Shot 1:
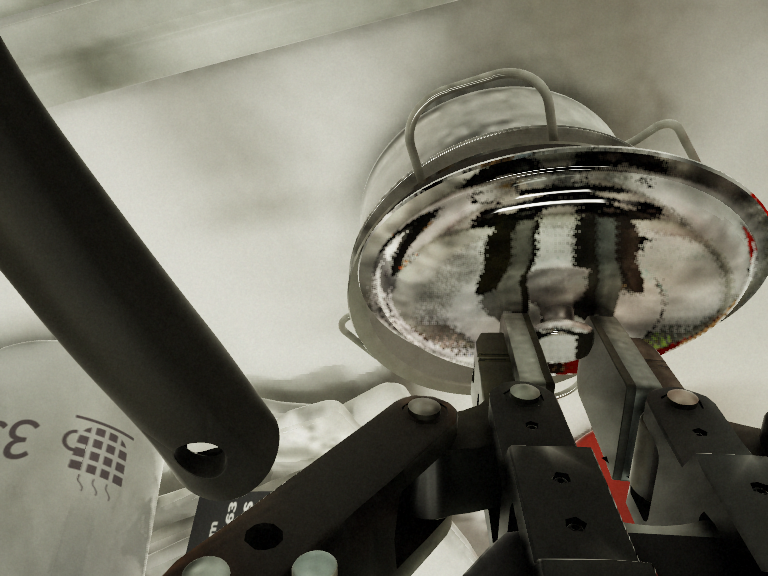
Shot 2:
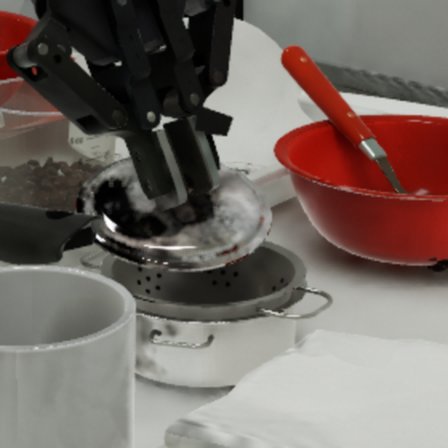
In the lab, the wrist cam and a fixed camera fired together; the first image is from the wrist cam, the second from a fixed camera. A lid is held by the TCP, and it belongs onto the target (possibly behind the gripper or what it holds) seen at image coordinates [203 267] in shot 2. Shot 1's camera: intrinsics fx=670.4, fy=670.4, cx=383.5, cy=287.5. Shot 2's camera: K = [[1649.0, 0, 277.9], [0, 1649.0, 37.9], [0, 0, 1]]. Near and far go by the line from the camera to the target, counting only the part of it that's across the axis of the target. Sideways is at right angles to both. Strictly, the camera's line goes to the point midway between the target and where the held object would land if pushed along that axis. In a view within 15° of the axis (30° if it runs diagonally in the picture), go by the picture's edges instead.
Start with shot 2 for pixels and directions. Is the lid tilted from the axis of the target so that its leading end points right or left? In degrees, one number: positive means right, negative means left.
-4
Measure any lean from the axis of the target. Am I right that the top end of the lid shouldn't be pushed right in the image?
Yes
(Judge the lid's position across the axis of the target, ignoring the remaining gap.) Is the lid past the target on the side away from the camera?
Yes
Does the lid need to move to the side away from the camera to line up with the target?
No
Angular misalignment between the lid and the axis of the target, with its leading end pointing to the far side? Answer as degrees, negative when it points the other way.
+17
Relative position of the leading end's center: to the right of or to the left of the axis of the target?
Left
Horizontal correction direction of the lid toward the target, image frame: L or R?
R
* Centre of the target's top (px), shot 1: (517, 290)
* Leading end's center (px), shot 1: (553, 282)
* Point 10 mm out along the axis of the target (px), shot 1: (525, 315)
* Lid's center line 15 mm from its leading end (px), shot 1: (558, 336)
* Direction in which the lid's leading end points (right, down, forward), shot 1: [0.05, -0.85, 0.52]
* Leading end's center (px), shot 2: (174, 211)
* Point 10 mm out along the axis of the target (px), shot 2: (204, 247)
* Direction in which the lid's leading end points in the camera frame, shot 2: [-0.11, 0.86, 0.49]
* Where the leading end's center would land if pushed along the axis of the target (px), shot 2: (173, 253)
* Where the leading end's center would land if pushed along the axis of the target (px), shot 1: (531, 226)
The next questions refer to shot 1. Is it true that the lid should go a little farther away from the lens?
Yes
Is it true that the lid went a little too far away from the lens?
No
